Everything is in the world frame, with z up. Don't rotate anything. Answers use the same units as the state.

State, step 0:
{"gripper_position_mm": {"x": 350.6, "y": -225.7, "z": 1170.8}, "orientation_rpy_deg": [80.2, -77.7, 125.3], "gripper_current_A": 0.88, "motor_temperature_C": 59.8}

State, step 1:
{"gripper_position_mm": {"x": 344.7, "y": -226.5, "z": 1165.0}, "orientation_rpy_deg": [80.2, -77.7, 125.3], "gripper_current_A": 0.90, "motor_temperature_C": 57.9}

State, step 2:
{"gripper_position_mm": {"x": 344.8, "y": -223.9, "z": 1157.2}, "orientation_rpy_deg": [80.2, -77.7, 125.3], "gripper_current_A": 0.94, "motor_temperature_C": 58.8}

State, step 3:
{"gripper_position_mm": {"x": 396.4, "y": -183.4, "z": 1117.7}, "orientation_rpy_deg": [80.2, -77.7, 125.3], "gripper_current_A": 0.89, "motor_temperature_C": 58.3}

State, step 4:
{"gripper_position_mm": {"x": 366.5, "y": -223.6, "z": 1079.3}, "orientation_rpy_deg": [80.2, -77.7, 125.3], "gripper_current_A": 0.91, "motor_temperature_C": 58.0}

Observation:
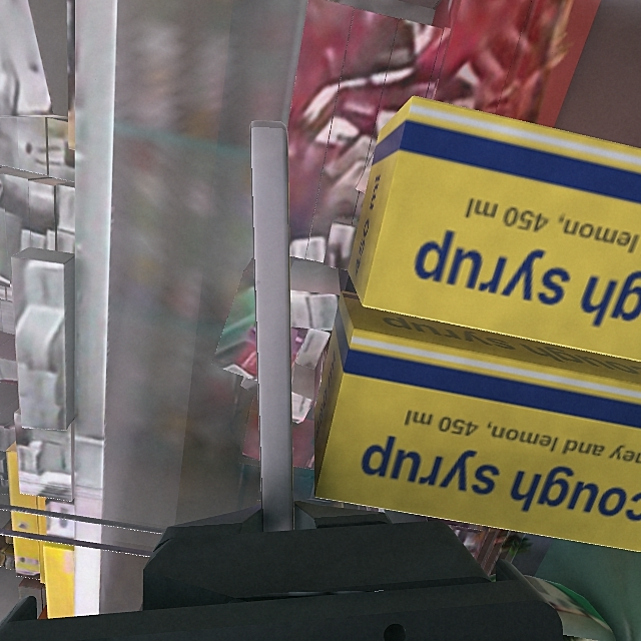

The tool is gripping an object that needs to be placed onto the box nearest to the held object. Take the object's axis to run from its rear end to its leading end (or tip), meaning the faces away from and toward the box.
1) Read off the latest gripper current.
0.91 A

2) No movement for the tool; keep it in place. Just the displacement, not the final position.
{"x": 0.0, "y": 0.0, "z": 0.0}
